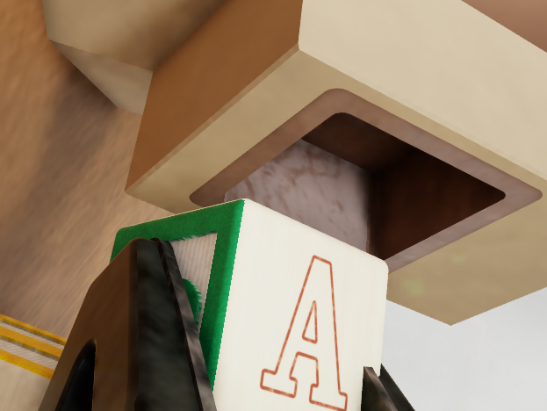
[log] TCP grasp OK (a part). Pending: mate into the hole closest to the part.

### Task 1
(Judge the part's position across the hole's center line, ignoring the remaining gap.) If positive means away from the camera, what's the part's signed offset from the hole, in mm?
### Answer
+3.9 mm
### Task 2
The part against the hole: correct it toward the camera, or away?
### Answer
toward the camera
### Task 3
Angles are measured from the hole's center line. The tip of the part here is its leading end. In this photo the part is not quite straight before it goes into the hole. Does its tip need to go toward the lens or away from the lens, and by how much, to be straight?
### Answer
Away from the lens, 10°
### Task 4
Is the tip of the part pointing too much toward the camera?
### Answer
Yes
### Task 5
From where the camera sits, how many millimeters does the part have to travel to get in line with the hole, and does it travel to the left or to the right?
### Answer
15.5 mm, to the right
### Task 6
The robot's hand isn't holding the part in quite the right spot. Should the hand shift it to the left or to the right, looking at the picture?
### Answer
It should shift it to the right.
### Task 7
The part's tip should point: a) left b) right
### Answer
a
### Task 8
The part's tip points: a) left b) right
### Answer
b
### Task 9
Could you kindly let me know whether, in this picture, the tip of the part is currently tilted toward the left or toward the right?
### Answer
The tip is tilted toward the right.
